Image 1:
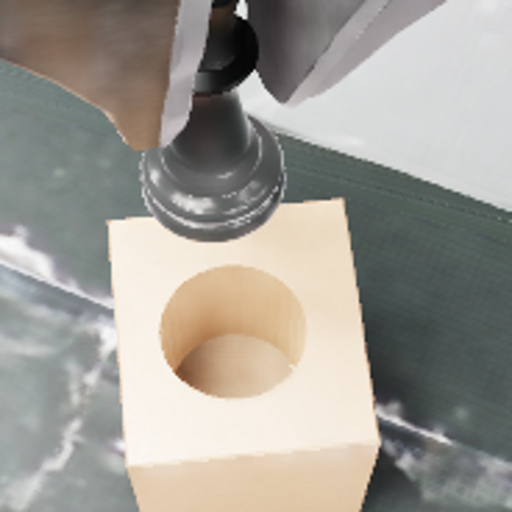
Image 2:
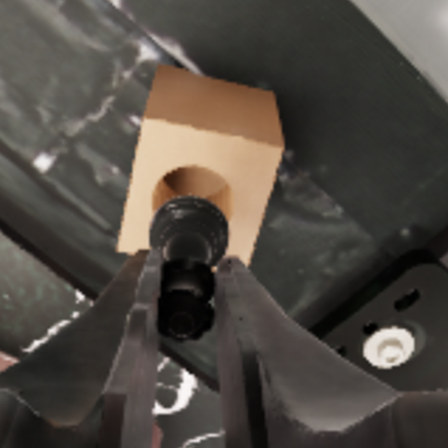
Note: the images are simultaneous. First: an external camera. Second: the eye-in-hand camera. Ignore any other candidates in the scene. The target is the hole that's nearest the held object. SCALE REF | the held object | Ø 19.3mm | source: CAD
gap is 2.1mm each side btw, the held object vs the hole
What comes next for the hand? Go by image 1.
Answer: Swing the held object's tail end 4° towards the camera, pivoting on its leading end. Shift the held object 1.9 mm right and 7.7 mm towards the camera. Then guide it straight in.
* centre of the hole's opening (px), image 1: (233, 330)
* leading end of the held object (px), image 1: (213, 185)
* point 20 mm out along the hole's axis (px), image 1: (231, 267)
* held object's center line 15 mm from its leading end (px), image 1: (207, 108)
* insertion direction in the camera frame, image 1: [0.00, 0.31, 0.95]
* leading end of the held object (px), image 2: (189, 231)
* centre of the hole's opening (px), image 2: (192, 203)
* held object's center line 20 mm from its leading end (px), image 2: (185, 273)
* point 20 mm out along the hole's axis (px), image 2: (189, 240)
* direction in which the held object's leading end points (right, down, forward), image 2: [0.02, -0.41, 0.91]
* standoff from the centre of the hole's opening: 28.5 mm
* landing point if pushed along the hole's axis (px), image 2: (193, 178)
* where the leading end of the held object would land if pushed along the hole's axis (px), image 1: (219, 288)
